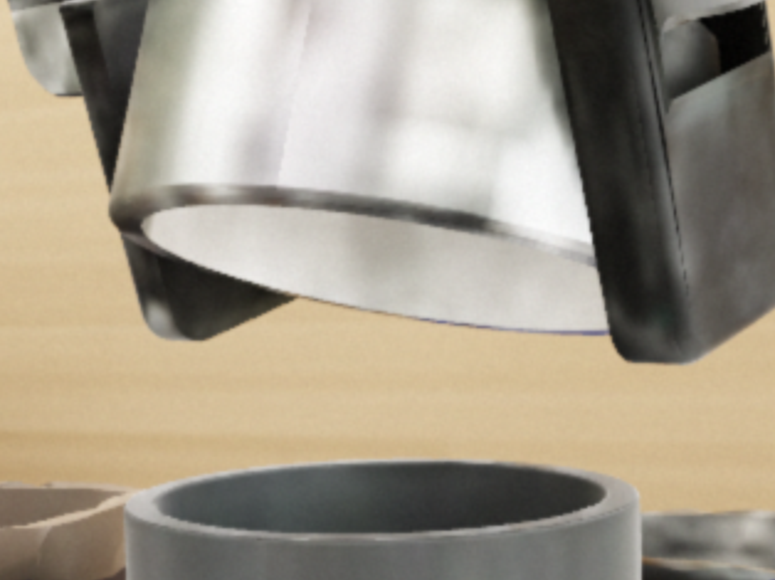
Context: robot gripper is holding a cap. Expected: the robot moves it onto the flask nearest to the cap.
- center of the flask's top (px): (377, 492)
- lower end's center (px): (396, 274)
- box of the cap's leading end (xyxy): [106, 194, 699, 337]
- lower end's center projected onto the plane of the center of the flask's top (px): (403, 488)
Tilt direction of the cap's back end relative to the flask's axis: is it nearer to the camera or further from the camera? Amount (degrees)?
further, 12°
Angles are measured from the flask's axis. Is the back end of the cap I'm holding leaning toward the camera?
No.
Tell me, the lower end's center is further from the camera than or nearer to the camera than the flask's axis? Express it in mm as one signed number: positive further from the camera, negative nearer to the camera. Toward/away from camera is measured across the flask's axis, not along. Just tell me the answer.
2.5
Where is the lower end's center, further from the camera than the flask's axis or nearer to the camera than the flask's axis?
further
